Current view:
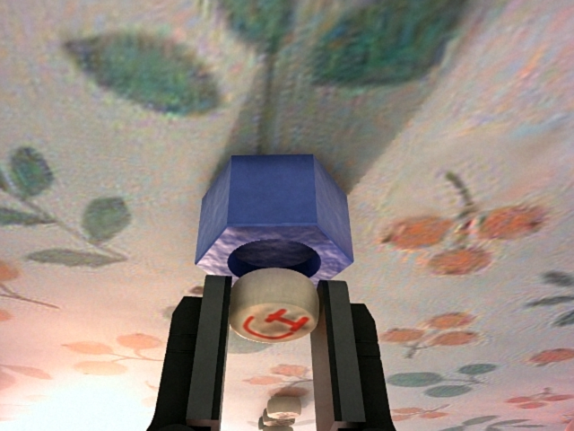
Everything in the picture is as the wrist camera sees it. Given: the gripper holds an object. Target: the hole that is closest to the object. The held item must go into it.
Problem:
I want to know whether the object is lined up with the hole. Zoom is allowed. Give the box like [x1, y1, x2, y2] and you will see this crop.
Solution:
[180, 180, 380, 380]
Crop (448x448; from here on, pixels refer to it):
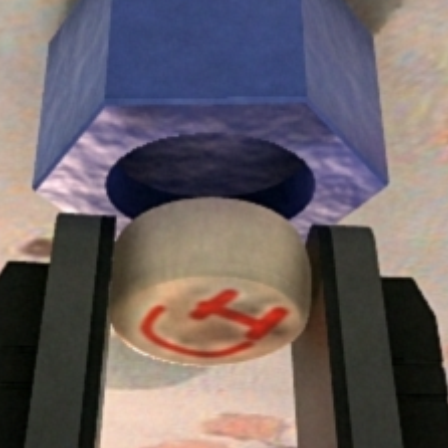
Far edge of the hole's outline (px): [210, 237]
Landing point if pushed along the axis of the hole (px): [209, 207]
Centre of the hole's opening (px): [210, 189]
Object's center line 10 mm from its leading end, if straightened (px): [208, 326]
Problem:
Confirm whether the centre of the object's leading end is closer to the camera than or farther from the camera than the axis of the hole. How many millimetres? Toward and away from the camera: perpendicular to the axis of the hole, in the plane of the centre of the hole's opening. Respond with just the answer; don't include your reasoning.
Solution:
Farther, 4.5 mm
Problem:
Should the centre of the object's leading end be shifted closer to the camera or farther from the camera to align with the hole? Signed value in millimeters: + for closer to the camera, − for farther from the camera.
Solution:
4.5
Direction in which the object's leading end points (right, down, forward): [-0.03, -0.75, 0.67]
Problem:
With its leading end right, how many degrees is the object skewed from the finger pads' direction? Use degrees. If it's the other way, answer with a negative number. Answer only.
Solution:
-1
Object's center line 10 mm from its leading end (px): [209, 322]
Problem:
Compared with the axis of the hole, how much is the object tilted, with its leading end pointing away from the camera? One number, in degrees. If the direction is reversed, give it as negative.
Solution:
6
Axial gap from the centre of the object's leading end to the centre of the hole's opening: 5.7 mm
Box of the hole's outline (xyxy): [105, 133, 315, 237]
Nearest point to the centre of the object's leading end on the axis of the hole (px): [210, 231]
